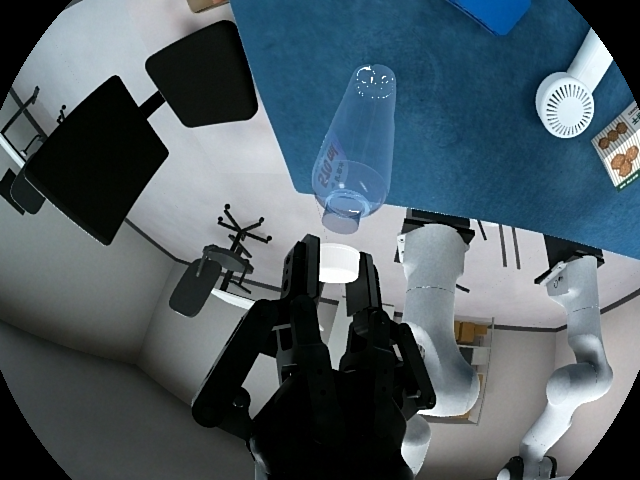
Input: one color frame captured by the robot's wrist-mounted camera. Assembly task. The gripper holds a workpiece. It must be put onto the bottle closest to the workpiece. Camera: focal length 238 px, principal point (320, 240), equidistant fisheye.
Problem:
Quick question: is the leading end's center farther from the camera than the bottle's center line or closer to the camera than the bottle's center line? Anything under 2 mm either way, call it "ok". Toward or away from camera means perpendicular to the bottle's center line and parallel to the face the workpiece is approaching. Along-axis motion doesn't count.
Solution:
ok
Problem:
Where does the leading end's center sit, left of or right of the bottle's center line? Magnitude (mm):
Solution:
left, 0.5 mm
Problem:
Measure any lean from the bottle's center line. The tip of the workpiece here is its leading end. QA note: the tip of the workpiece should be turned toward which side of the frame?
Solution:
Right
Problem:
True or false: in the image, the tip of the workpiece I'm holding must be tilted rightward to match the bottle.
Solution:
True
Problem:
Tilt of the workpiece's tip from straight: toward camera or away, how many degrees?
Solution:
Toward, 3°
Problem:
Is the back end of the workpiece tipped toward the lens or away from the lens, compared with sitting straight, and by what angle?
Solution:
Away from the lens, 3°
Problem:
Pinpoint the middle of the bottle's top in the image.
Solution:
(346, 208)
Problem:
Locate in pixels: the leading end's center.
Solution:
(334, 253)
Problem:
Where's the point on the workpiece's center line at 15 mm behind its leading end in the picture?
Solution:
(332, 277)
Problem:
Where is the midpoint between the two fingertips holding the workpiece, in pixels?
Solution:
(333, 260)
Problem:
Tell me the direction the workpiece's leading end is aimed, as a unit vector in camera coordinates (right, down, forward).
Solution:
[0.10, -0.91, 0.41]
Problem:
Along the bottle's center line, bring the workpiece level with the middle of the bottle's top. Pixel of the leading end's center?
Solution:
(346, 208)
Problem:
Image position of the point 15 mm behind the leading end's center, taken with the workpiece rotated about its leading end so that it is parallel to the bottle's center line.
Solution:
(327, 275)
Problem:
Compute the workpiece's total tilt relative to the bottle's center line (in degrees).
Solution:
10°
